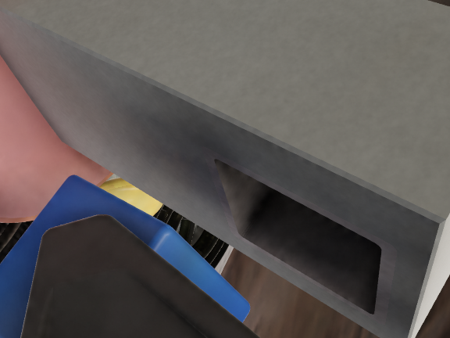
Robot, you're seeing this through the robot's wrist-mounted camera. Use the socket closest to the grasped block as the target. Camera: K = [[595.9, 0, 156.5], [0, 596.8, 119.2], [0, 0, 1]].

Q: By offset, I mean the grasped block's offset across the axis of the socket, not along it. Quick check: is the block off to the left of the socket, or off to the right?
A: It's off to the left.
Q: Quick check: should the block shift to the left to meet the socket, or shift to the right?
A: It should shift to the right.
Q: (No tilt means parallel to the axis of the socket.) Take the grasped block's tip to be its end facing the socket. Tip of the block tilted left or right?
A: Left
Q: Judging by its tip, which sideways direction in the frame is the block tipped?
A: Left
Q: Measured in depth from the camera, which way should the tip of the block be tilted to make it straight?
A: Away from the camera
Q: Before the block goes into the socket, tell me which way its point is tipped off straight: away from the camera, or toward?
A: Toward
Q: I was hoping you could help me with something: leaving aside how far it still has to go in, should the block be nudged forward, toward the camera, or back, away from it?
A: back
